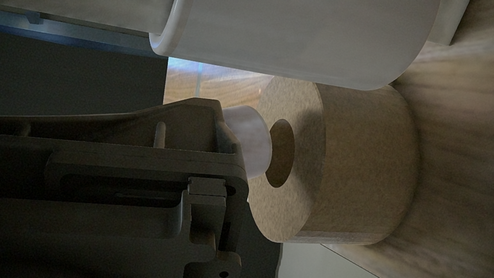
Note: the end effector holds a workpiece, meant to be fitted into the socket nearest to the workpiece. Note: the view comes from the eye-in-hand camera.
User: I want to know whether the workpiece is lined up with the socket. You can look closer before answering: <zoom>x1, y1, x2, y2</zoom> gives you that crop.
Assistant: <zoom>210, 80, 350, 220</zoom>
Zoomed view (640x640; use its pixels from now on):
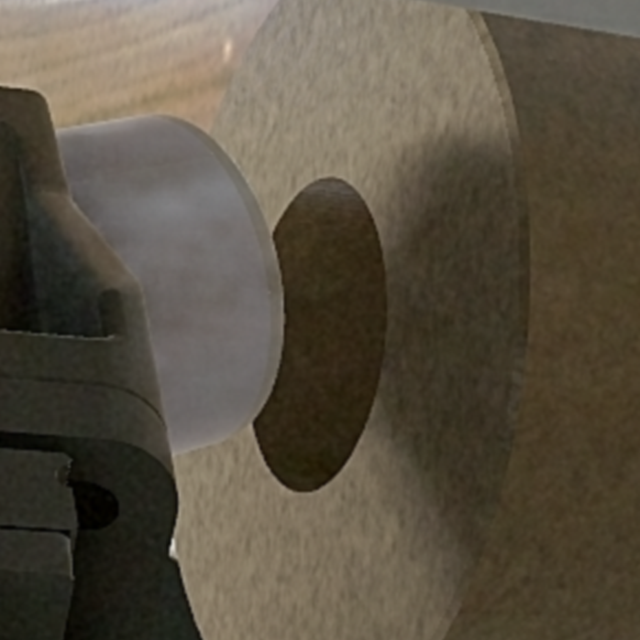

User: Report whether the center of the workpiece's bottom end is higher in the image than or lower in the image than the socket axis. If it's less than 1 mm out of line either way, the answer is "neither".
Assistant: higher

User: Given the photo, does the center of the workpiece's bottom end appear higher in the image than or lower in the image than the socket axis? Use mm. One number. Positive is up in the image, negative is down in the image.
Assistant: +4.4

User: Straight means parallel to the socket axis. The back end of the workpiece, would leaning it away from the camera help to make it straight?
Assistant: Yes

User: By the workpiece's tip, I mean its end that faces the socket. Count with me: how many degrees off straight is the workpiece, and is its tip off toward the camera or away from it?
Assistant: 14 degrees, away from the camera.

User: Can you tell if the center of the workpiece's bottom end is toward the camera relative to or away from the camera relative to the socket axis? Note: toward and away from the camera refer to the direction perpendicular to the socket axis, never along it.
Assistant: toward

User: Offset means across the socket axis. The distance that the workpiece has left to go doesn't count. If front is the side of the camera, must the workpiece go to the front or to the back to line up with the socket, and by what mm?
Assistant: To the back, 15.3 mm.

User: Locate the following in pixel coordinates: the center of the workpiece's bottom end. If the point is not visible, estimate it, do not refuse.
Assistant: (183, 278)

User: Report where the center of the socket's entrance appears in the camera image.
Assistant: (312, 334)

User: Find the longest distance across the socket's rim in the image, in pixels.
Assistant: 316

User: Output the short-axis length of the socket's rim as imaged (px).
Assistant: 137

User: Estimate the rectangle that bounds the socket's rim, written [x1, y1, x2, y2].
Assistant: [246, 177, 386, 492]

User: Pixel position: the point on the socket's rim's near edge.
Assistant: (385, 343)

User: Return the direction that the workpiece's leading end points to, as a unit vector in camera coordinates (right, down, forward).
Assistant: [0.81, -0.18, 0.56]

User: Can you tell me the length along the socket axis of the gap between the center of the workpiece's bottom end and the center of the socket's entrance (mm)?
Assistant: 22.3

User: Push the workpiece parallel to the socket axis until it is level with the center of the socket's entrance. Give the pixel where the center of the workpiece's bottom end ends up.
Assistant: (379, 300)

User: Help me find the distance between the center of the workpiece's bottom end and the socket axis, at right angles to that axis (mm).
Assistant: 15.9
